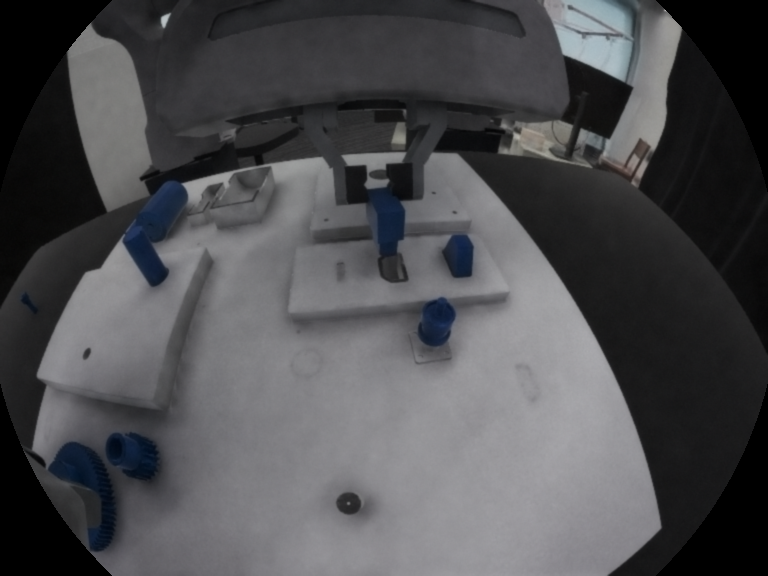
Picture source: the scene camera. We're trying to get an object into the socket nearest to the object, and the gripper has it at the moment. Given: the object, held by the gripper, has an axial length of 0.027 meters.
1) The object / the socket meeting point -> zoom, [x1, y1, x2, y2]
[310, 160, 440, 290]
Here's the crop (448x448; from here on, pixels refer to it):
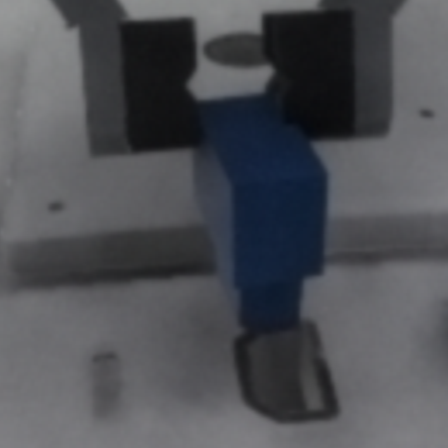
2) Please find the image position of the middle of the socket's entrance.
[282, 368]
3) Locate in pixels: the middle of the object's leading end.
[253, 293]
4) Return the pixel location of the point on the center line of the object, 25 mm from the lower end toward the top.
[259, 148]
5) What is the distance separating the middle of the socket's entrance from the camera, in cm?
14.7 cm
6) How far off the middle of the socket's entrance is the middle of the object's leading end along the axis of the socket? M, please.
0.0150 m
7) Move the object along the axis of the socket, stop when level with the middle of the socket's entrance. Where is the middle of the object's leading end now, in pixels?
[252, 367]
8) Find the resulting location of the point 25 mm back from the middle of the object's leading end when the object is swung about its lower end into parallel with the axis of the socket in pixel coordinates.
[256, 144]
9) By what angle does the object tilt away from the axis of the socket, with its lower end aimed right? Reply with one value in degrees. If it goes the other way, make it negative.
-1
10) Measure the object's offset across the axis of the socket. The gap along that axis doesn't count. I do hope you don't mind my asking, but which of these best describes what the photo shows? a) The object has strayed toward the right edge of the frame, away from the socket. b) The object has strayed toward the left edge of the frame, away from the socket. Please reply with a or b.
b
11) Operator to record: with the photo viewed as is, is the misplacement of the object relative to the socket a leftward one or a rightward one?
Leftward
